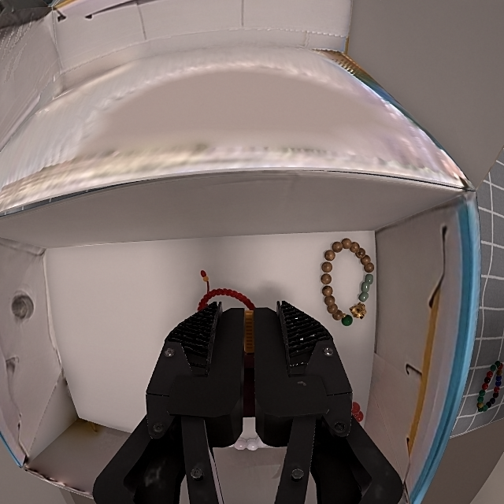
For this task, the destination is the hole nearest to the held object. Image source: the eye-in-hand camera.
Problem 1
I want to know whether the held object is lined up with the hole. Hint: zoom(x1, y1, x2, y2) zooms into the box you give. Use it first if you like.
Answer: zoom(210, 290, 310, 390)
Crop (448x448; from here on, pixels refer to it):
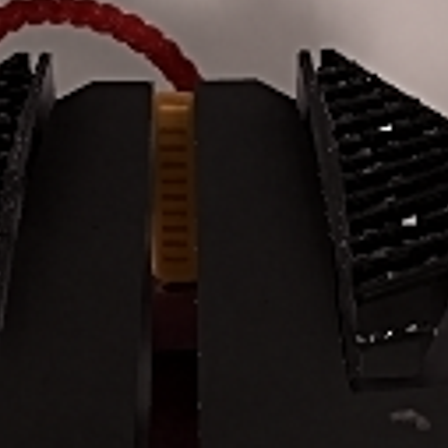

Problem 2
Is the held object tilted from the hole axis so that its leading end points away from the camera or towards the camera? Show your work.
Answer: If it were straight, the held object would be seen about 71° from end-on
It's seen about 58° from end-on
Its rear end leans 71 - 58 = 13° towards the camera, so its leading end points away from the camera
Answer: away

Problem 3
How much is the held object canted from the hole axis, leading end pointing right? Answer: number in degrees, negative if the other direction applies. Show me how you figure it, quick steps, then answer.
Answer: Leading end at (177, 279)
30 mm back along its center line: (173, 96)
If it were straight, that would be at (156, 85)
The difference has a component of 15.4 px right
At about 7.03 px/mm, that's 15.4 / 7.03 = 2.2 mm
Its rear end leans asin(2.2 / 30) = 4° that way, so its leading end points left
Answer: -4
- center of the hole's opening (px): (189, 285)
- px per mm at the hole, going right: 6.8
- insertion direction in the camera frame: [0.10, 0.99, -0.06]
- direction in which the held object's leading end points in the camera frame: [0.02, 0.99, 0.15]

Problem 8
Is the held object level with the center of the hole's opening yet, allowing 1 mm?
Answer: yes
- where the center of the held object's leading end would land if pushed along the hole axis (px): (177, 282)
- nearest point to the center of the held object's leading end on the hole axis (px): (188, 282)
